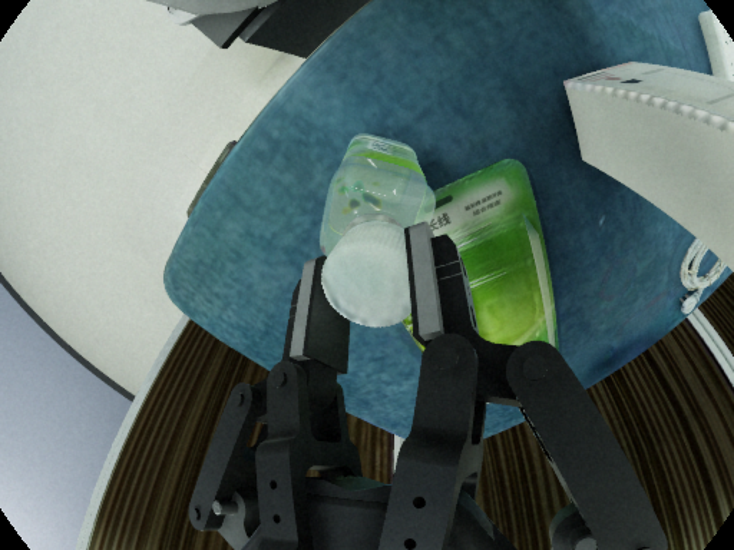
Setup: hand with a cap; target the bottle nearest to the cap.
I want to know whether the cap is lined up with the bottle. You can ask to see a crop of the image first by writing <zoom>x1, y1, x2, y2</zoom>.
<zoom>240, 80, 500, 340</zoom>
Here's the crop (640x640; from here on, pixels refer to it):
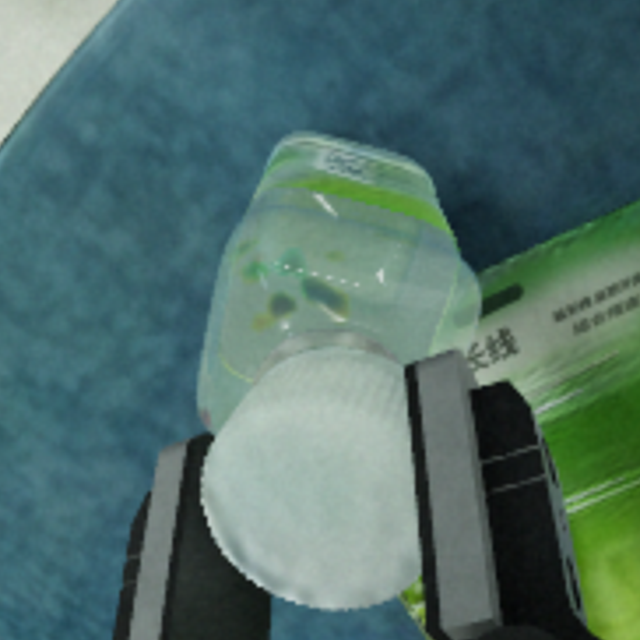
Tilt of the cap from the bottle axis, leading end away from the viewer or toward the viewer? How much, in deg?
5° away
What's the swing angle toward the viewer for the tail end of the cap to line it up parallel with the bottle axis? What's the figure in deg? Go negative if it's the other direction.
-5
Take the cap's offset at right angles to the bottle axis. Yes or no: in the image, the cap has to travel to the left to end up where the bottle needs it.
Yes
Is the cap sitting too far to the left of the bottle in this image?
No
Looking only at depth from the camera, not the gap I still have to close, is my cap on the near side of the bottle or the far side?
It's on the near side.
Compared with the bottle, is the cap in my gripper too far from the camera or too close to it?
It's too close to the camera.
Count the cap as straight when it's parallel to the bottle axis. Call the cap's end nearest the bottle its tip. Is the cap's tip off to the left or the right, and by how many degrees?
The right, 11°
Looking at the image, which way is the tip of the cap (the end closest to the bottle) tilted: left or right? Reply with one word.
right
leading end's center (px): (344, 451)
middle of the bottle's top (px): (331, 405)
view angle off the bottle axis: 30°
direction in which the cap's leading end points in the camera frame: [0.23, -0.50, 0.84]
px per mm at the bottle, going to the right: 5.1
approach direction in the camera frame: [0.04, -0.59, 0.81]
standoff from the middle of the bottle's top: 36 mm
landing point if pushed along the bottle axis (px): (345, 343)
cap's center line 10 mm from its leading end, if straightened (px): (343, 492)
